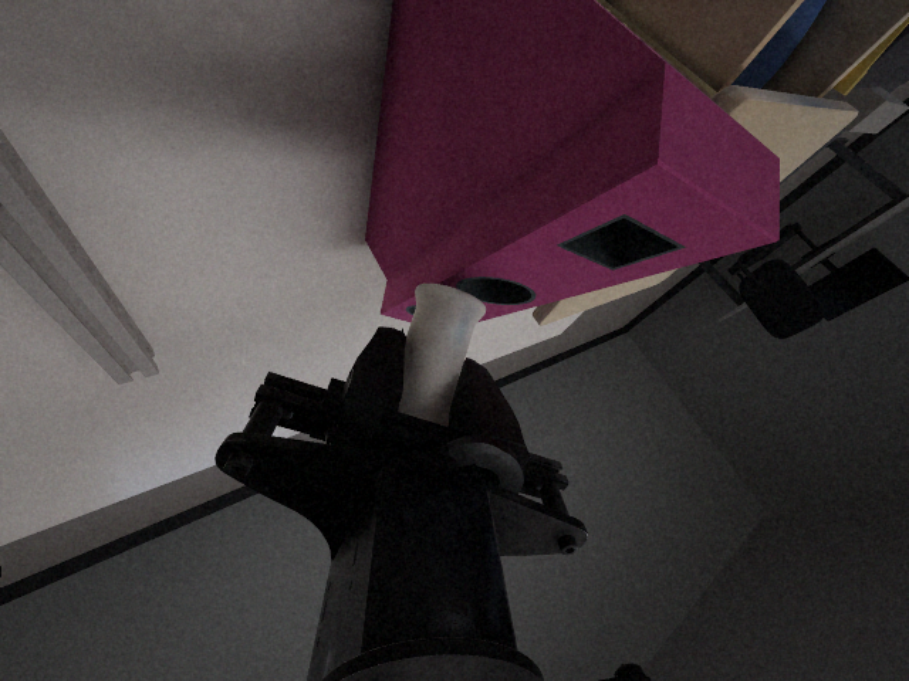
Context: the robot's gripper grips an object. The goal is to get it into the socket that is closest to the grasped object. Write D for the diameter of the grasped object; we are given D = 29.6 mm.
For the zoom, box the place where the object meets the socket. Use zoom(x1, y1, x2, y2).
zoom(340, 200, 630, 490)
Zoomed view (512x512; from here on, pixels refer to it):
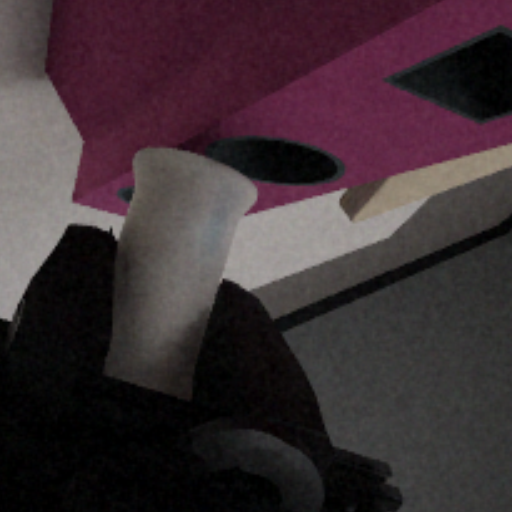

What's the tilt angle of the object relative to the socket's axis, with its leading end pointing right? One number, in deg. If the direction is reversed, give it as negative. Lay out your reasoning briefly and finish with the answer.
Leading end at (196, 174)
30 mm back along its center line: (157, 298)
If it were straight, that would be at (174, 302)
The difference has a component of 17.4 px left
At about 4.49 px/mm, that's 17.4 / 4.49 = 3.9 mm
Its rear end leans asin(3.9 / 30) = 7° that way, so its leading end points right
Answer: 7

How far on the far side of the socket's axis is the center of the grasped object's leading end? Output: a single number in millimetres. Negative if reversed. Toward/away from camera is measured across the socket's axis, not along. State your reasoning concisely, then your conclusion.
Leading end at (196, 174), socket at (274, 163)
Gap along the axis ≈ 8.0 mm
Pushed straight in, it lands at (202, 141)
Its miss has a component of 9.8 px closer to the camera
Scale that way ≈ 1.42 px/mm
Offset = 9.8 / 1.42 = 6.9 mm
Answer: -6.9

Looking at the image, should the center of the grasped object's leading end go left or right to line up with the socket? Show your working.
Leading end at (196, 174), socket at (274, 163)
Gap along the axis ≈ 8.0 mm
Pushed straight in, it lands at (202, 141)
Its miss has a component of 74.5 px left
Scale that way ≈ 4.21 px/mm
Offset = 74.5 / 4.21 = 17.7 mm
Answer: Right

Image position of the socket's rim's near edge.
(281, 141)

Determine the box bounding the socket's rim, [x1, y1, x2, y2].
[212, 139, 337, 183]

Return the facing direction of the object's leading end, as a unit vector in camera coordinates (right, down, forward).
[0.29, -0.94, 0.19]
